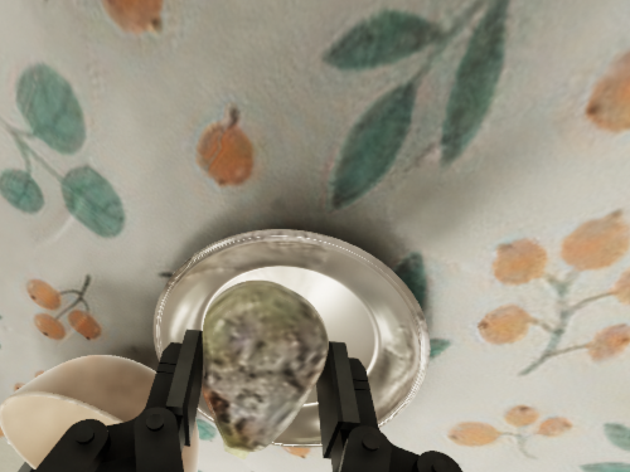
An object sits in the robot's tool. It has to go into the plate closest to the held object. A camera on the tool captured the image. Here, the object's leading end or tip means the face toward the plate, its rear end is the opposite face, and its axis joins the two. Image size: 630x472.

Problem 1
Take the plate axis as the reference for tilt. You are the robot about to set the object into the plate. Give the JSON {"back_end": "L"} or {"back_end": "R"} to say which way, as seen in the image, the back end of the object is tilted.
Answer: {"back_end": "R"}
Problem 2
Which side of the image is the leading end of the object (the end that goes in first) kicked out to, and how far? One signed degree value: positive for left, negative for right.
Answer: 8.3°
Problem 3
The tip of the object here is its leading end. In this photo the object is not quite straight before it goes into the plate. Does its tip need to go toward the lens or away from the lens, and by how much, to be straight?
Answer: Toward the lens, 2.0°
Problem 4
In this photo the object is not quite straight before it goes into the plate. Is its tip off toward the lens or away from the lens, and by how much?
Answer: Away from the lens, 2.0°
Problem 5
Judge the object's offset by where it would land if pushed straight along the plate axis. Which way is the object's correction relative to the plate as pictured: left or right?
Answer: Right
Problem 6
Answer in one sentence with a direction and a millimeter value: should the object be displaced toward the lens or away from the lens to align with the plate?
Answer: It should be displaced 28.8 mm away from the lens.
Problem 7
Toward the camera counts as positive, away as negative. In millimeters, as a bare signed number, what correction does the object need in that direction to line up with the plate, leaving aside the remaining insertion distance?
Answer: -28.8
